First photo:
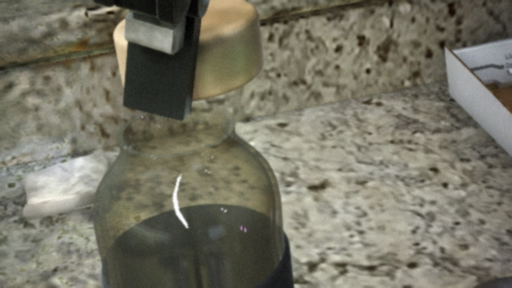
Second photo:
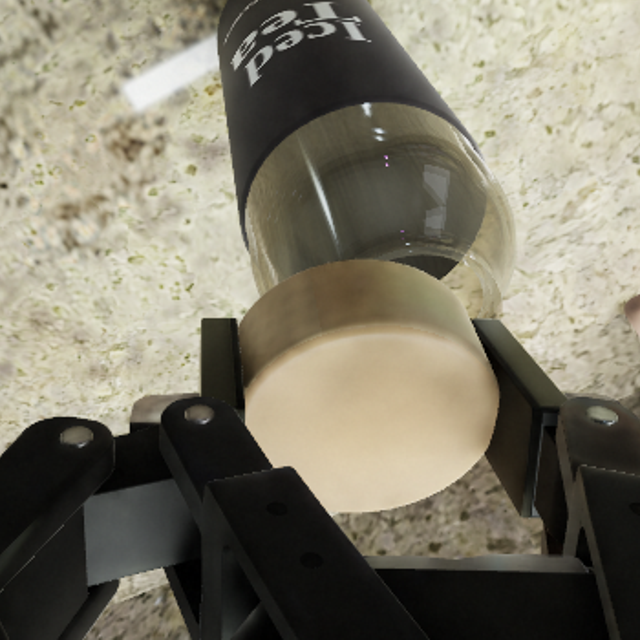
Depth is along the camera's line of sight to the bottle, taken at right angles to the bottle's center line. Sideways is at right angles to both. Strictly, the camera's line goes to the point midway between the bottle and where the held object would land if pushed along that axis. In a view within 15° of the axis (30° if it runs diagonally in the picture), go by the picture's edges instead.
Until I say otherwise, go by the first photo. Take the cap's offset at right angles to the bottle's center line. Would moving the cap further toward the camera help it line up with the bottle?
Yes
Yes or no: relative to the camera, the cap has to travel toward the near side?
Yes
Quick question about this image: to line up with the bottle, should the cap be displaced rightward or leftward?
It should be displaced leftward.
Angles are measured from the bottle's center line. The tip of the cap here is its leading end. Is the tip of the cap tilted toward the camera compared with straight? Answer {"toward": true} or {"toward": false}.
{"toward": true}
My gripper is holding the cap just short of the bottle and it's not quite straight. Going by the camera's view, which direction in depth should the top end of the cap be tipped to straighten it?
Toward the camera
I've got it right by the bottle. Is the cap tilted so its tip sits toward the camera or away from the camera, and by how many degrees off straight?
Tip toward the camera, 2°
